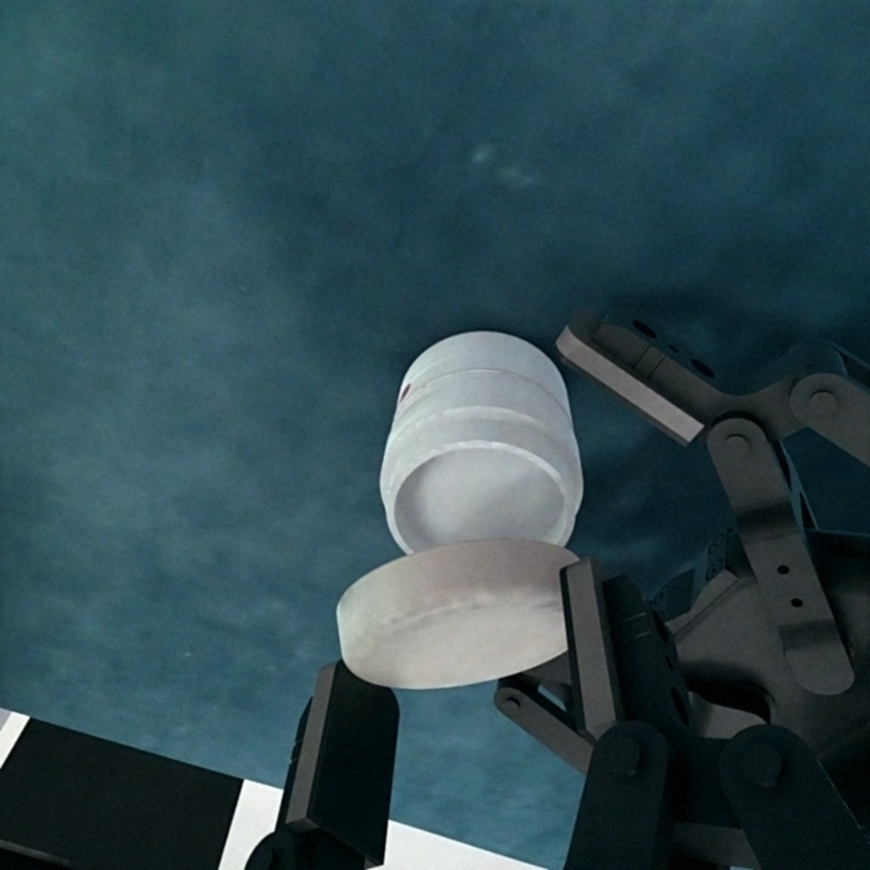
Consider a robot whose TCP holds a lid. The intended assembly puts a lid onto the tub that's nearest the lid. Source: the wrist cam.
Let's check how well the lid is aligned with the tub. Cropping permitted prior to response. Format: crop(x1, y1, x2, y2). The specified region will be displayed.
crop(240, 290, 730, 780)
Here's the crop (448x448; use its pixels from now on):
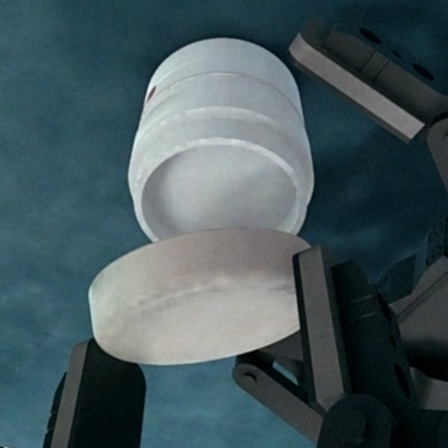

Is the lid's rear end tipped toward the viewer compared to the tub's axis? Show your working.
If it were straight, the lid would be seen about 48° from end-on
It's seen about 68° from end-on
Its rear end leans 68 - 48 = 20° away from the viewer, so its leading end points toward the viewer
=> No

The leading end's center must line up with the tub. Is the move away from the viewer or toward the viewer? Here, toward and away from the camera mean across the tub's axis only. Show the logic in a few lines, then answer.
Leading end at (202, 280), tub at (219, 207)
Gap along the axis ≈ 16.1 mm
Pushed straight on, it lands at (204, 233)
Its miss has a component of 26.5 px away from the viewer
Scale that way ≈ 2.84 px/mm
Offset = 26.5 / 2.84 = 9.3 mm
=> Toward
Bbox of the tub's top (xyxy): [134, 138, 305, 266]
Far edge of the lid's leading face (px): (194, 320)
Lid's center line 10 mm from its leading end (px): (210, 319)
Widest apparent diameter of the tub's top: 171 px
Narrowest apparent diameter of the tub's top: 127 px
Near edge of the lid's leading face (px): (213, 227)
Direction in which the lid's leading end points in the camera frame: [-0.16, -0.81, 0.57]
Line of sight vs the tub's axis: 42°
